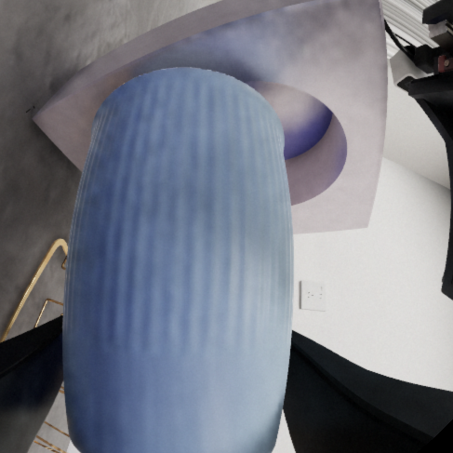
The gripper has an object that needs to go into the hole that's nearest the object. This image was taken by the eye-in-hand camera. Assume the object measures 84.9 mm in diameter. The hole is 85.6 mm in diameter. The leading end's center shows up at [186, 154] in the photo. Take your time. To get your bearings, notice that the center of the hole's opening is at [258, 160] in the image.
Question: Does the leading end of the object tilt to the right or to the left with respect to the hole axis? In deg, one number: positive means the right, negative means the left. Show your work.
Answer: Leading end at [186, 154]
50 mm back along its center line: [180, 267]
If it were straight, that would be at [150, 263]
The difference has a component of 30.5 px to the right
At about 3.01 px/mm, that's 30.5 / 3.01 = 10.1 mm
Its tail end leans asin(10.1 / 50) = 12° that way, so its leading end points to the left
Final answer: -12

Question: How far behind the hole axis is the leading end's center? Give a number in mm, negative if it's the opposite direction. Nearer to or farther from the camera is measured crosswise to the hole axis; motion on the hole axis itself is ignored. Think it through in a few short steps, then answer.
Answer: Leading end at [186, 154], hole at [258, 160]
Gap along the axis ≈ 11.1 mm
Pushed straight in, it lands at [192, 137]
Its miss has a component of 9.1 px toward the viewer
Scale that way ≈ 1.49 px/mm
Offset = 9.1 / 1.49 = 6.1 mm
Final answer: -6.1

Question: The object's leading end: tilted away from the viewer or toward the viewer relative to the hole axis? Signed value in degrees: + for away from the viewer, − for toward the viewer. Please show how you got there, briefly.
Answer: If it were straight, the object would be seen about 49° from end-on
It's seen about 47° from end-on
Its tail end leans 49 - 47 = 2° toward the viewer, so its leading end points away from the viewer
Final answer: 2
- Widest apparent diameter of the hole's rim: 175 px
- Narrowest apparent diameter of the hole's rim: 126 px
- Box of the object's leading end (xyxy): [92, 66, 283, 205]
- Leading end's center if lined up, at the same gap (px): [257, 178]
